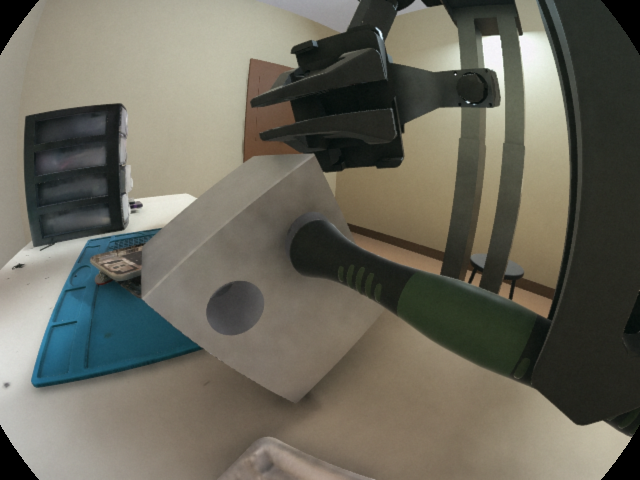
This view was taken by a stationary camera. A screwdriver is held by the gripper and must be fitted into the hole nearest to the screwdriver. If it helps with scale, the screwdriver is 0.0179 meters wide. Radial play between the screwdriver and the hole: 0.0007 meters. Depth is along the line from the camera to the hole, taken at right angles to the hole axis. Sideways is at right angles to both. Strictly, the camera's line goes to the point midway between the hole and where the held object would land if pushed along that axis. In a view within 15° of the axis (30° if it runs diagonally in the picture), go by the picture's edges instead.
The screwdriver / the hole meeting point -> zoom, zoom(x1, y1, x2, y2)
zoom(210, 90, 500, 380)
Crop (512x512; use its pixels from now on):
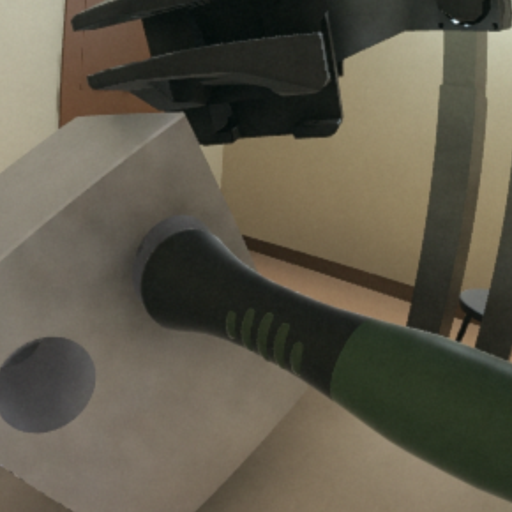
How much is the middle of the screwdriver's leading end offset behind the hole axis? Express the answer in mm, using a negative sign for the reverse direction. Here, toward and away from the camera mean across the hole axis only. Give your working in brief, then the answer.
Leading end at (177, 276), hole at (177, 266)
Gap along the axis ≈ 4.4 mm
Pushed straight in, it lands at (163, 269)
Its miss has a component of 10.5 px toward the viewer
Scale that way ≈ 4.24 px/mm
Offset = 10.5 / 4.24 = 2.5 mm
Final answer: -2.5
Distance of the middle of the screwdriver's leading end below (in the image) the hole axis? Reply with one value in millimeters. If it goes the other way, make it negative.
1.6
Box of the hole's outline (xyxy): [132, 214, 216, 314]
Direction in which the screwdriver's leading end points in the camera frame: [-0.61, -0.26, 0.75]
